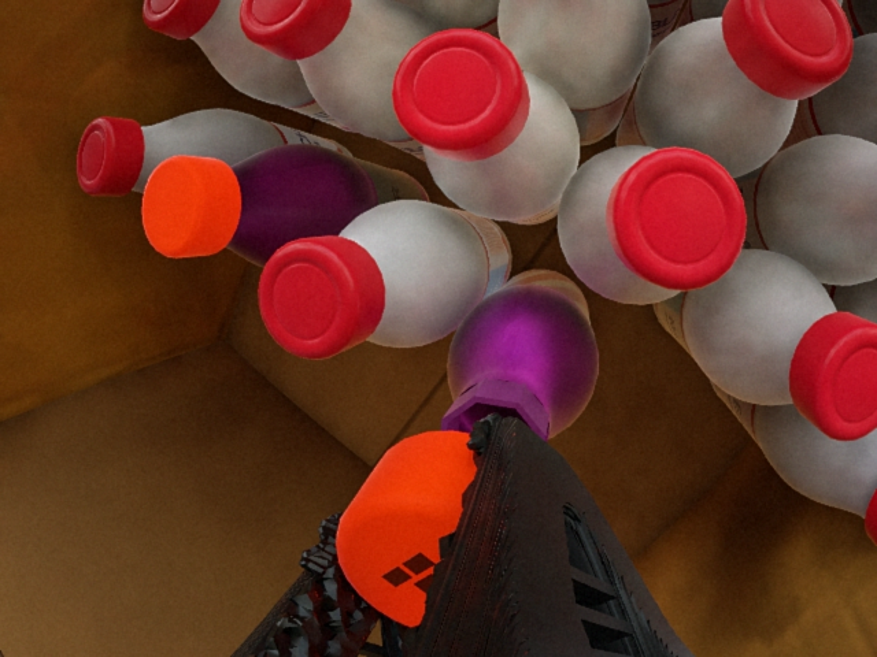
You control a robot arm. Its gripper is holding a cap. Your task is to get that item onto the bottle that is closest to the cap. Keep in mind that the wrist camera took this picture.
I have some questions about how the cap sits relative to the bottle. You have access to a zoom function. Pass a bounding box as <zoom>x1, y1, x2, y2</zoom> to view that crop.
<zoom>290, 300, 600, 610</zoom>
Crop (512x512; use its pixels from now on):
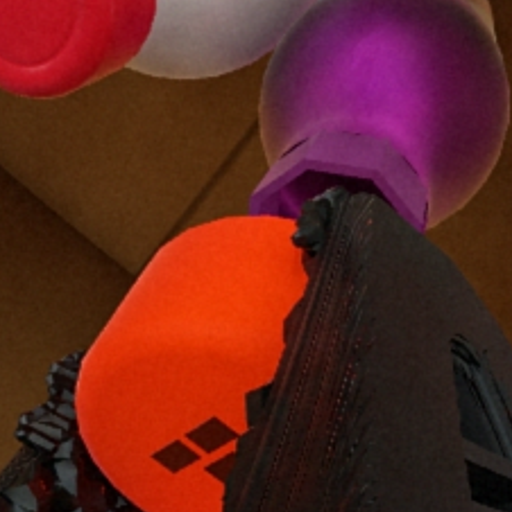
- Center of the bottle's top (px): [330, 243]
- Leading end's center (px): [279, 348]
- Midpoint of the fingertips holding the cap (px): [267, 301]
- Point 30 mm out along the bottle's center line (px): [273, 377]
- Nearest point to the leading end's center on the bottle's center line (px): [275, 373]
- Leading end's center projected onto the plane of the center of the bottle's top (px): [334, 221]
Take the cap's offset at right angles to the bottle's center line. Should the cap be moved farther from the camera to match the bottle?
Yes
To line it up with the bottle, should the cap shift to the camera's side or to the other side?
the other side
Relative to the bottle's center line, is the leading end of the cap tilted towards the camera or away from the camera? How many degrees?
5° towards
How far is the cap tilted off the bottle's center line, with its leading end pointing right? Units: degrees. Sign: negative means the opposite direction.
-2
